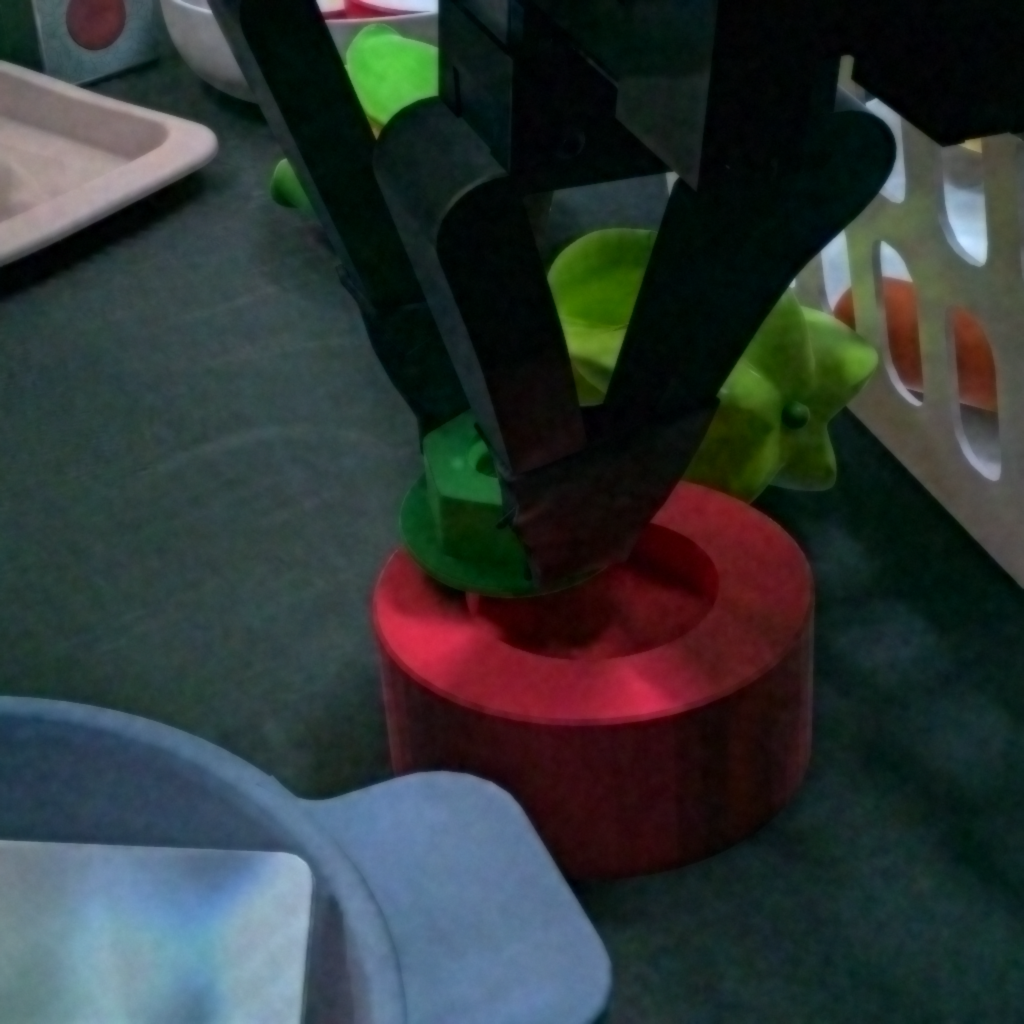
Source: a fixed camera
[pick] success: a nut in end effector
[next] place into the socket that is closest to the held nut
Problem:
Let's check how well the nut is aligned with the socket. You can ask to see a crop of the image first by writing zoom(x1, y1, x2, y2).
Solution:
zoom(180, 230, 800, 850)
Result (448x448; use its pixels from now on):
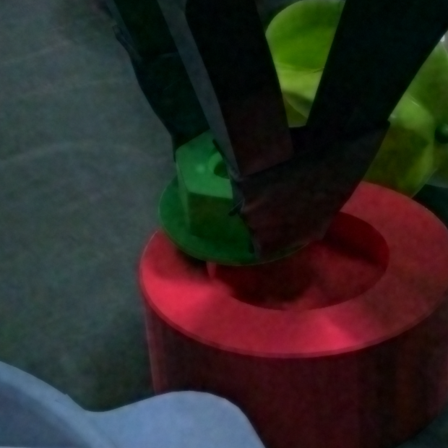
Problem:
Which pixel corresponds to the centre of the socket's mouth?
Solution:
(297, 256)
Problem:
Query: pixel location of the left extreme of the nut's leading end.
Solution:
(158, 215)
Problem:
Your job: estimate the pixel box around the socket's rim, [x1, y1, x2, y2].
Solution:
[207, 207, 389, 310]
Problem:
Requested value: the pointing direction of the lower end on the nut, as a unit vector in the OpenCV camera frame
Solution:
[0.07, 0.76, 0.64]
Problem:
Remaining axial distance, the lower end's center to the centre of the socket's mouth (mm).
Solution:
5 mm
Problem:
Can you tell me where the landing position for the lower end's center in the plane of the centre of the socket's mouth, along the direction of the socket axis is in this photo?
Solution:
(245, 229)
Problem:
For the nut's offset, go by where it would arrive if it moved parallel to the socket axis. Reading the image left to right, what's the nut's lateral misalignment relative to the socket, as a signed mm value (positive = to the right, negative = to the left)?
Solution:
-10 mm
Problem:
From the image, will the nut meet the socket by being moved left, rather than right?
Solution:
No
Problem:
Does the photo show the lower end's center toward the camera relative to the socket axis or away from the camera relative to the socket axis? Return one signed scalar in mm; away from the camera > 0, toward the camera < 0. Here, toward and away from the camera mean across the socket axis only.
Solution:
11
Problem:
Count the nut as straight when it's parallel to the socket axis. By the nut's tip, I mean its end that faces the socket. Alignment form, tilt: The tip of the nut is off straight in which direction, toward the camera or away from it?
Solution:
The tip is off straight by 8.0° away from the camera.
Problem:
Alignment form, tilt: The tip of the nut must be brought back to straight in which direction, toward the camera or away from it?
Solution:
The tip must be brought back 8.0° toward the camera.
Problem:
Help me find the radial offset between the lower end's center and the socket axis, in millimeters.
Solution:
15 mm
